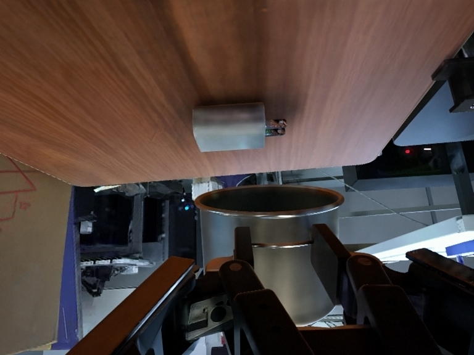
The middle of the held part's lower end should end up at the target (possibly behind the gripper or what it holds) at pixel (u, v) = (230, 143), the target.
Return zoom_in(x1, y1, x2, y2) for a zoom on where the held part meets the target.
zoom_in(150, 50, 400, 300)
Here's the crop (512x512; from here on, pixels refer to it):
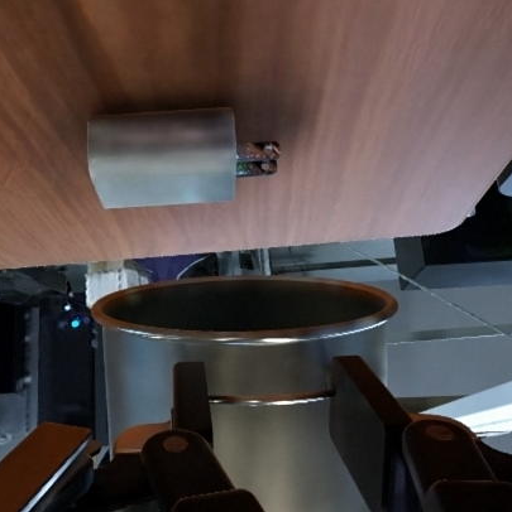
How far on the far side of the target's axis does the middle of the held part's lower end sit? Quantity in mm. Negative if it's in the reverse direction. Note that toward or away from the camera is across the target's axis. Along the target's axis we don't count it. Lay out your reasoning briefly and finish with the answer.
Leading end at [241, 297], target at [165, 191]
Gap along the axis ≈ 38.7 mm
Pushed straight on, it lands at [232, 186]
Its miss has a component of 1.0 px to the near side
Scale that way ≈ 1.15 px/mm
Offset = 1.0 / 1.15 = 0.9 mm
Answer: -0.9
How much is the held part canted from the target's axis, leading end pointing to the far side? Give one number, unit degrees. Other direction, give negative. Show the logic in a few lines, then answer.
If it were straight, the held part would be seen about 76° from end-on
It's seen about 100° from end-on
Its rear end leans 100 - 76 = 24° to the far side, so its leading end points to the near side
Answer: -24
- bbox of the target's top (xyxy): [88, 168, 237, 211]
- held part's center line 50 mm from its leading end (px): [245, 445]
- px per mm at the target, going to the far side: 1.2
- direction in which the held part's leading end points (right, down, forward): [-0.04, -0.99, -0.13]
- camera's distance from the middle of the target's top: 23.5 cm
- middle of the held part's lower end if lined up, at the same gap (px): [170, 301]
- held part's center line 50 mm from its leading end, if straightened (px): [252, 458]
